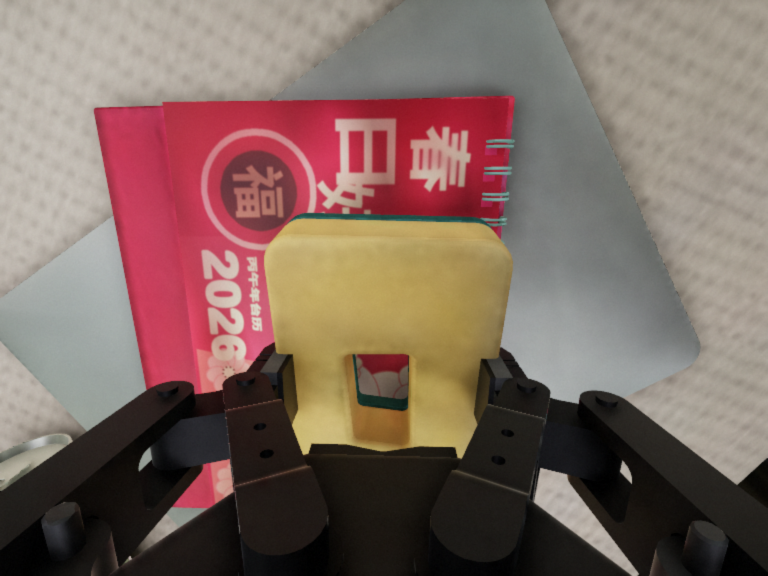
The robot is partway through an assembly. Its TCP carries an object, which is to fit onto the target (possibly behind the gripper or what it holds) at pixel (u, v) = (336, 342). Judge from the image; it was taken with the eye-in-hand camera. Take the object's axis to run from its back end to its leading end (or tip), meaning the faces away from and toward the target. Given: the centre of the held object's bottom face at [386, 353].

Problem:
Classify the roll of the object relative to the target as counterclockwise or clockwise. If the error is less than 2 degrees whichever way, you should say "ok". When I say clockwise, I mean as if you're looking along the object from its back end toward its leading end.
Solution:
ok
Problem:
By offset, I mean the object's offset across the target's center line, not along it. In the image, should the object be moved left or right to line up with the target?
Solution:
Left
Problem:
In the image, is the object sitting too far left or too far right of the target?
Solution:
Right
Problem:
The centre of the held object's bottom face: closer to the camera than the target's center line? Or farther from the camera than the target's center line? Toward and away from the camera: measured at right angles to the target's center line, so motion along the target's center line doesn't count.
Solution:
closer
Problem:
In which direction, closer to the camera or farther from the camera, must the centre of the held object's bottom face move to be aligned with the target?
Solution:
farther
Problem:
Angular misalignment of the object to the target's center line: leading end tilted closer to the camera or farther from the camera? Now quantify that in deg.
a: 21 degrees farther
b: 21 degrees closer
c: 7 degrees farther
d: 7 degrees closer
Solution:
d
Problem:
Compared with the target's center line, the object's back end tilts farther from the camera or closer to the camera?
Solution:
farther
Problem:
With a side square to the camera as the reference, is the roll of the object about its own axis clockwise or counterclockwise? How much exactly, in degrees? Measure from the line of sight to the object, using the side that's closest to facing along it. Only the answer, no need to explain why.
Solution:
0 degrees
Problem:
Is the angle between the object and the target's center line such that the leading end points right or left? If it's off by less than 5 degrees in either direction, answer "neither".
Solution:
neither
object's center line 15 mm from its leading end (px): [385, 376]
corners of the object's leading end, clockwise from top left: [283, 211], [496, 216], [463, 460], [304, 455]
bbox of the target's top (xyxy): [155, 95, 510, 525]
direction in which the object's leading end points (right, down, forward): [0.02, -0.41, 0.91]
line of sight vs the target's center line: 26 degrees
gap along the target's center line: 29.4 mm
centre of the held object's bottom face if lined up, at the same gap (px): [325, 372]
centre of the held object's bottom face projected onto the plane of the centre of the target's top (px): [388, 325]
